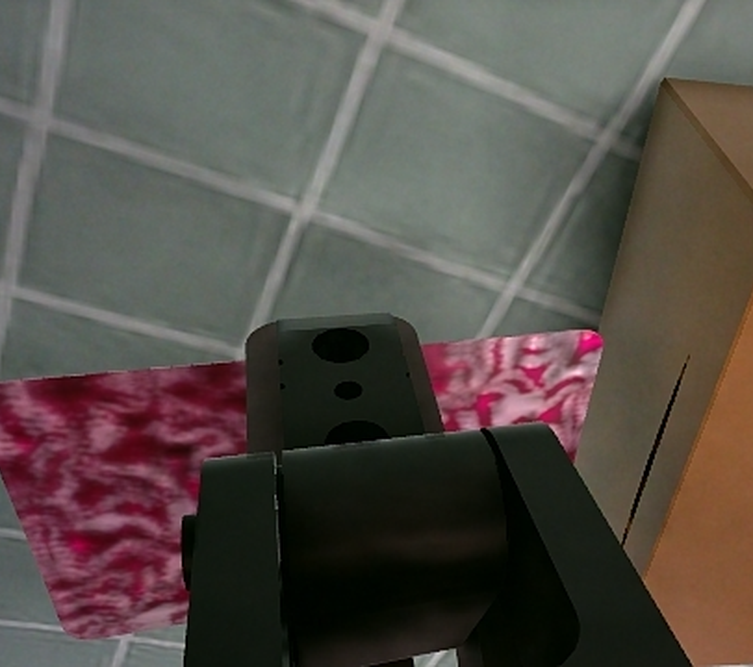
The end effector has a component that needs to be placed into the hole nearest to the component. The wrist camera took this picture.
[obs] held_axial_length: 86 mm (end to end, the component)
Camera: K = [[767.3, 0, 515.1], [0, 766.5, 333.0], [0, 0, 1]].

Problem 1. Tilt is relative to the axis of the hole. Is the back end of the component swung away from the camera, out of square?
No
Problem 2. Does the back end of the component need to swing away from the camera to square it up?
Yes
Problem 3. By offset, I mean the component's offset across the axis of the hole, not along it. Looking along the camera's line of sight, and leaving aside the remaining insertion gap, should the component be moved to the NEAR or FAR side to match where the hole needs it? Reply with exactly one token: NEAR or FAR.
FAR
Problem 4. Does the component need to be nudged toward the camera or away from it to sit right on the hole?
Away from it
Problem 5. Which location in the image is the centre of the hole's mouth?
(646, 471)
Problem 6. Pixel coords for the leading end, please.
(576, 453)
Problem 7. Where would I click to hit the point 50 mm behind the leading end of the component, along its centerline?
(286, 495)
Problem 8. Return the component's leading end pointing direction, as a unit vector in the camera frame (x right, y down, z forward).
[0.95, -0.08, 0.30]
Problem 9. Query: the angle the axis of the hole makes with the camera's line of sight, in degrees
70.0°
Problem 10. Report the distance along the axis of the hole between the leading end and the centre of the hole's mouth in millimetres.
15.5 mm
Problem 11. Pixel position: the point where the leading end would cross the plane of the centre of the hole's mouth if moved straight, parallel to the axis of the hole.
(659, 454)
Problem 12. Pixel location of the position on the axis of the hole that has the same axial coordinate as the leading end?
(567, 471)
